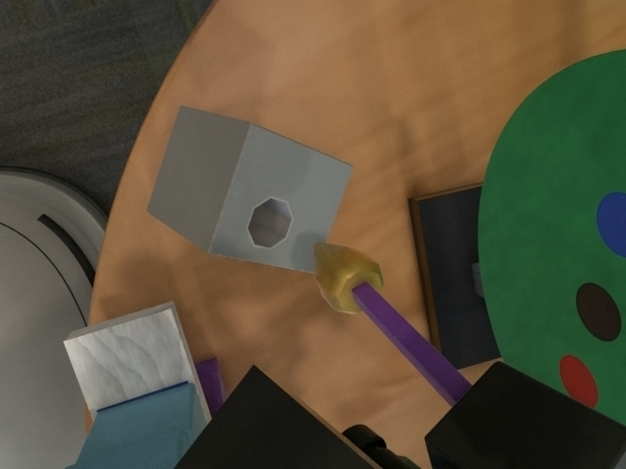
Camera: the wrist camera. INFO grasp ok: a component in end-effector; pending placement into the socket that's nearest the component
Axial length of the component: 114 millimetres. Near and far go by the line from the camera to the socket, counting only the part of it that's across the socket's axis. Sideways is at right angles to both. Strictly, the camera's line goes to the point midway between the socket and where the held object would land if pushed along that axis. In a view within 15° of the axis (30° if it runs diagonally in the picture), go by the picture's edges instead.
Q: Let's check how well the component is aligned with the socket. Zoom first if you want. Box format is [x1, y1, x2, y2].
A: [220, 80, 520, 380]
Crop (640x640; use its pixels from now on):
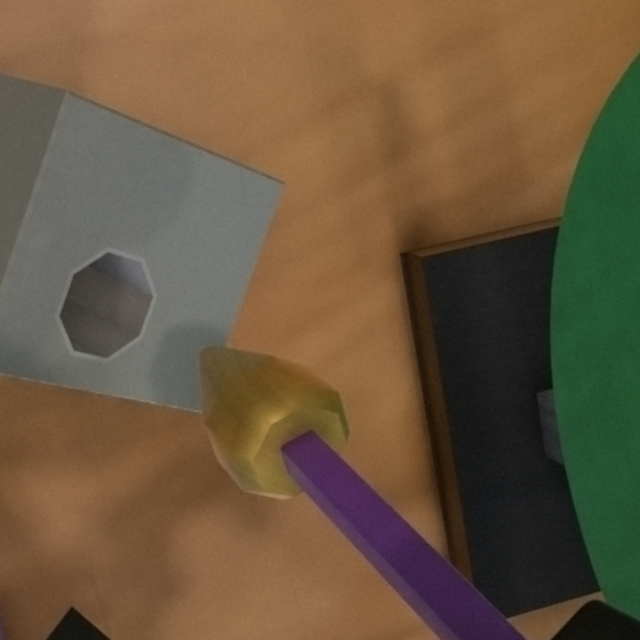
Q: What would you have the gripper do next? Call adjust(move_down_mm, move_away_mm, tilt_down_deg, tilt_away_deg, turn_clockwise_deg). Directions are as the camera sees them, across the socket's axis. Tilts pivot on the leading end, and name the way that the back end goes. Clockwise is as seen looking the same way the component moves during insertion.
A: adjust(-0.1, -0.5, -12, 9, 0)
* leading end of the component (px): [209, 357]
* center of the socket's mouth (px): [107, 306]
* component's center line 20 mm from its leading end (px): [291, 442]
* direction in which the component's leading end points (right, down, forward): [-0.41, -0.41, 0.81]
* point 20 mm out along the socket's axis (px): [202, 352]
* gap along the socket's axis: 21 mm
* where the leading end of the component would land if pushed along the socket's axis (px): [110, 308]
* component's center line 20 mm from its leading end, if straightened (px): [329, 417]
